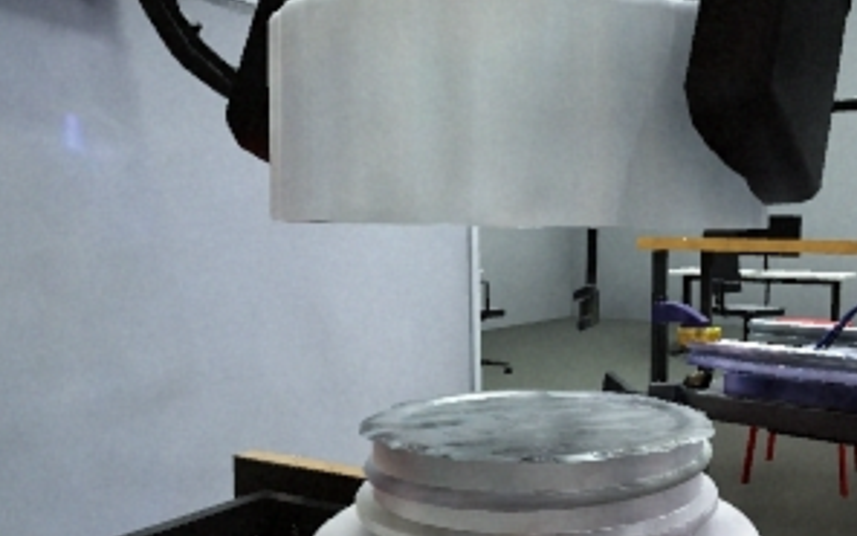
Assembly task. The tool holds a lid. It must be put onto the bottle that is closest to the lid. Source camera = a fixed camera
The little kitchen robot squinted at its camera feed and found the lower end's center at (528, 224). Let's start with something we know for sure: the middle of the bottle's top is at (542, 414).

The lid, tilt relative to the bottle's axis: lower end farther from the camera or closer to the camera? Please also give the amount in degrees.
1 degree farther
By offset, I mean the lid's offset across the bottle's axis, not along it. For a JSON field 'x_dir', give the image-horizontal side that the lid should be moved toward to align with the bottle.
right
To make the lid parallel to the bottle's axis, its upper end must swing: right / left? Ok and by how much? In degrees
0 degrees
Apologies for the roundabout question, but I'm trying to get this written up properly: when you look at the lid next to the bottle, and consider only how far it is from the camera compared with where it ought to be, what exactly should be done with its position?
Move it farther from the camera
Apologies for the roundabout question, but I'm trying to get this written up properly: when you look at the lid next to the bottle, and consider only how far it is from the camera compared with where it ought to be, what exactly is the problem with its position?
It's too close to the camera
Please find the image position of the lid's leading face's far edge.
(530, 222)
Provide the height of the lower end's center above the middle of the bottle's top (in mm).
22
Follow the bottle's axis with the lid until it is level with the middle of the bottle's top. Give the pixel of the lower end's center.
(528, 423)
